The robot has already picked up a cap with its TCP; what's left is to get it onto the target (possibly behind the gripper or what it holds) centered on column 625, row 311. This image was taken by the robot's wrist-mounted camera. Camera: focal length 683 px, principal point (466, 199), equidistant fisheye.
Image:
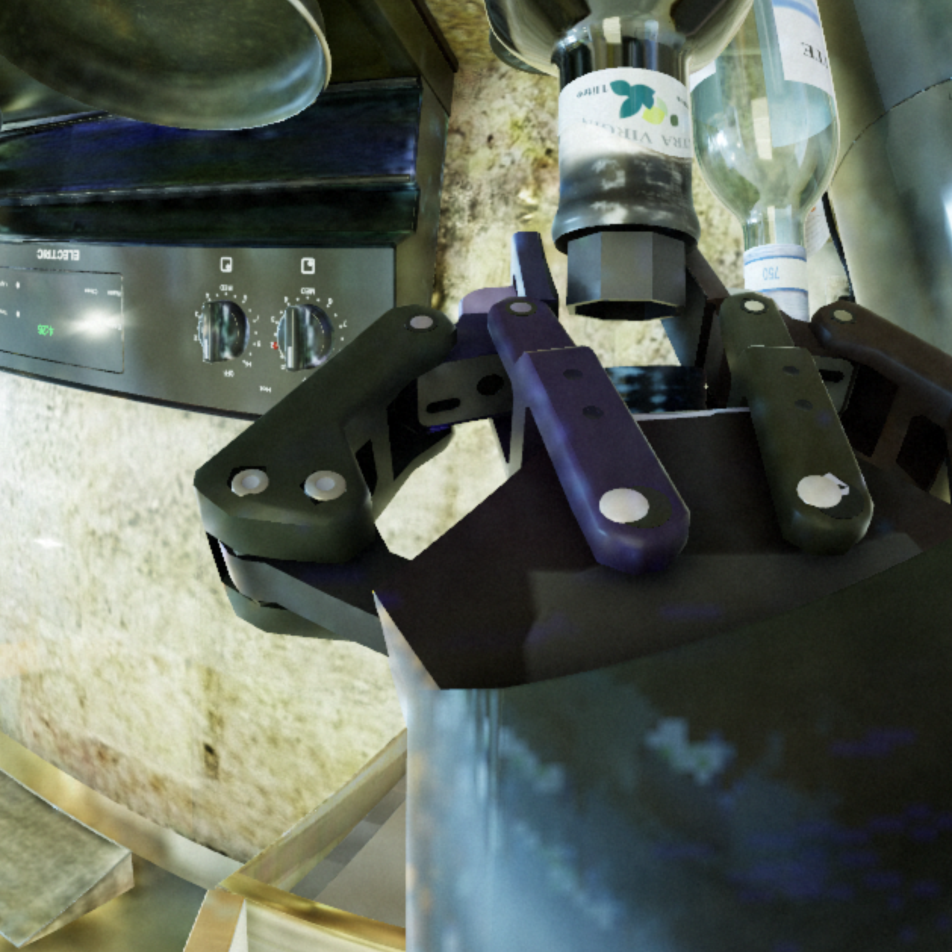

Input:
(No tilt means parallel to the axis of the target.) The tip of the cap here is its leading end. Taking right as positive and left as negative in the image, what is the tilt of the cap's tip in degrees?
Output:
-3.5°
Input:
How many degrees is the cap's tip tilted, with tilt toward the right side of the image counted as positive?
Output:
-3.5°
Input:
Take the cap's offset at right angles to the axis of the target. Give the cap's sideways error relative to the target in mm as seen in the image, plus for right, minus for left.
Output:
+1 mm
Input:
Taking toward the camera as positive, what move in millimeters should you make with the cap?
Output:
-5 mm
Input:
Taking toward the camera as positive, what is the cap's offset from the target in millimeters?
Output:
5 mm
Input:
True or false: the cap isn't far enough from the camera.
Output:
True
